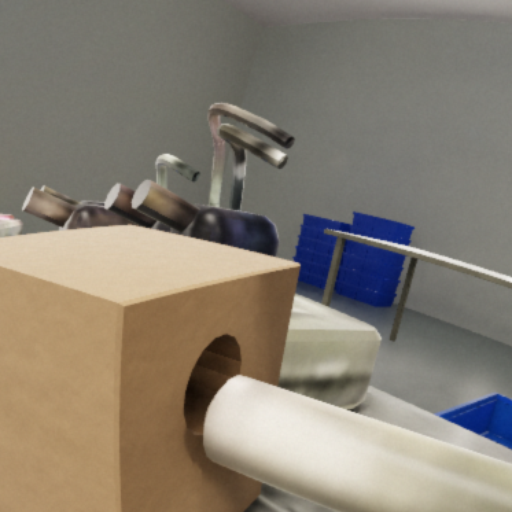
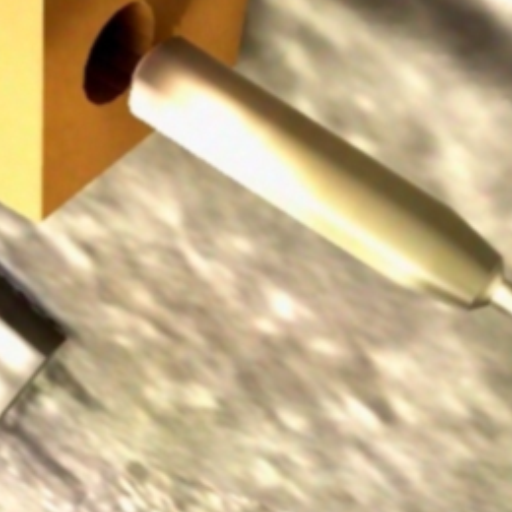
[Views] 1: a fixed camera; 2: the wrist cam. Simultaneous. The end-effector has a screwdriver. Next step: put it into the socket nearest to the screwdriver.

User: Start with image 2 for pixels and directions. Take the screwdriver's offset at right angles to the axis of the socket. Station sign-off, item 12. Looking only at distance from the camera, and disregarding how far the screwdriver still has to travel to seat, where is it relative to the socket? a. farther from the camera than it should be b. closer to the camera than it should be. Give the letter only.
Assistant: a

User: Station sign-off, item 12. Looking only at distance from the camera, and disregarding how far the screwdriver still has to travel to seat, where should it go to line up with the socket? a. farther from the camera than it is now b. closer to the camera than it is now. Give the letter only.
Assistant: b

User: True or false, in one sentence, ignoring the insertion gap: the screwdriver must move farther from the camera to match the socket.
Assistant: False, it must not move farther from the camera.

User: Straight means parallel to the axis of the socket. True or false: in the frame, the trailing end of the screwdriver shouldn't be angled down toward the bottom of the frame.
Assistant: True

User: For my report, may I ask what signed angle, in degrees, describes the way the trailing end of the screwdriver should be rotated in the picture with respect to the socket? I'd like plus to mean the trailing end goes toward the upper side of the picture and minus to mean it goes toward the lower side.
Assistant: +4°

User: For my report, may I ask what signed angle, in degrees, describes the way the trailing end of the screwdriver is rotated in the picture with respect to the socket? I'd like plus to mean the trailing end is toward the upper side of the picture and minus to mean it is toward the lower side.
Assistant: -4°
